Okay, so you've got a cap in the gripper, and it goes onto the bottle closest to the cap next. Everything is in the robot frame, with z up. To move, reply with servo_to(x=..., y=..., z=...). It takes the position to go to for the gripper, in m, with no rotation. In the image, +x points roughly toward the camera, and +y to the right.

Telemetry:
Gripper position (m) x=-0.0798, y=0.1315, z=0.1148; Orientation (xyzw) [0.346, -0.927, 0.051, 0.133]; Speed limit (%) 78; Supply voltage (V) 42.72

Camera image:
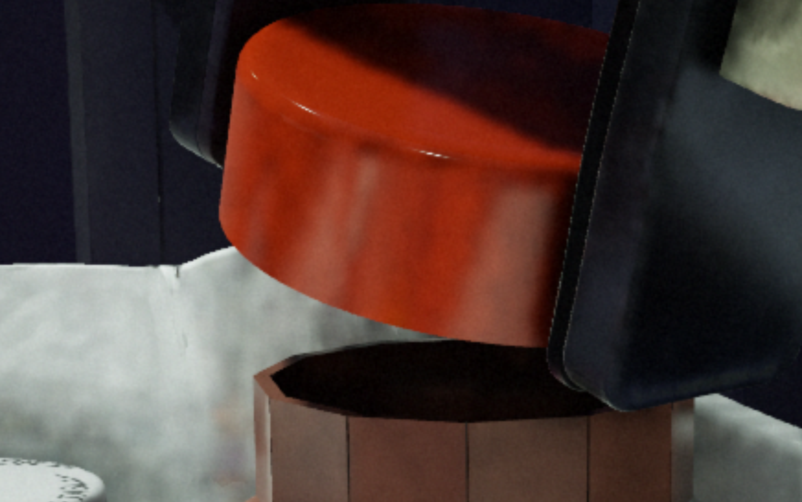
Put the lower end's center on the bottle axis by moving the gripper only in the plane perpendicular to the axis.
servo_to(x=-0.0794, y=0.1312, z=0.1148)
